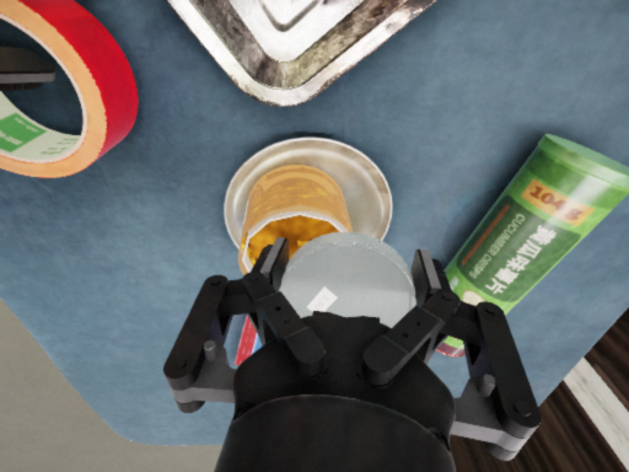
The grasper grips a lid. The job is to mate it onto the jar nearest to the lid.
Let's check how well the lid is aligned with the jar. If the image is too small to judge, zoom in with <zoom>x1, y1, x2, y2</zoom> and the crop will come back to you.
<zoom>180, 70, 530, 420</zoom>
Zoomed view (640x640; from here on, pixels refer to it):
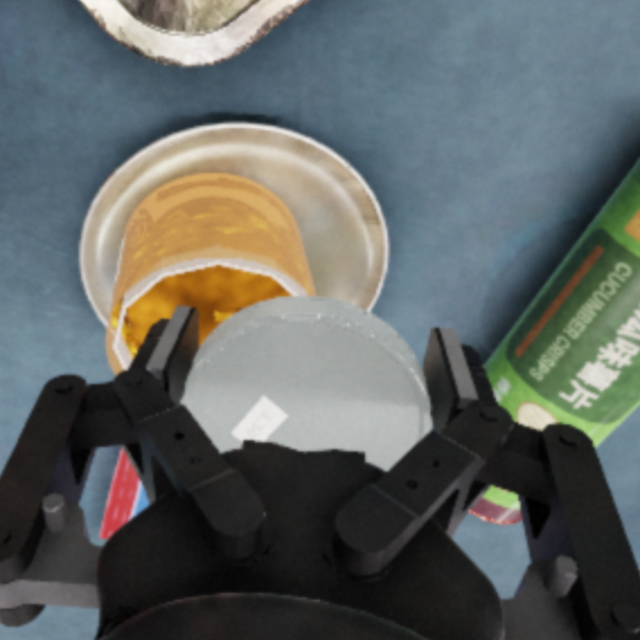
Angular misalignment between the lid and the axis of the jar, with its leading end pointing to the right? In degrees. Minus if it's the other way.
+9
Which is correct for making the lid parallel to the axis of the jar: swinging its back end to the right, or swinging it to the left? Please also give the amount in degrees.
right, 9 degrees
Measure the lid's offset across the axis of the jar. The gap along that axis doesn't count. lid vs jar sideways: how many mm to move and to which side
29.7 mm, left
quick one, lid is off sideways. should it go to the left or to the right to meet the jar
to the left
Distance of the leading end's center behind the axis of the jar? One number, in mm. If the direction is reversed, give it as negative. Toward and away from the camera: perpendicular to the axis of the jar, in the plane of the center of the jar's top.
+9.3
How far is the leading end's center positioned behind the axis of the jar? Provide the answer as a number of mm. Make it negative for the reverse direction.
+9.3
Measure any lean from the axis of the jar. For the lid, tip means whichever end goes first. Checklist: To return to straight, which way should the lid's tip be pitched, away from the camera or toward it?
The tip should be pitched 15° toward the camera.
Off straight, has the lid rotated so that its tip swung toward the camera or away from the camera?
Away from the camera
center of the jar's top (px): (216, 346)
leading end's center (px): (304, 404)
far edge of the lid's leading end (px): (306, 497)
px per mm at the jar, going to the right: 2.6
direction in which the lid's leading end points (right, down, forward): [0.12, -0.40, 0.91]
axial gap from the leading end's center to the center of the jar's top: 25.0 mm
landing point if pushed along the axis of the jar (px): (295, 356)
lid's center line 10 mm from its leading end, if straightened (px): (308, 426)
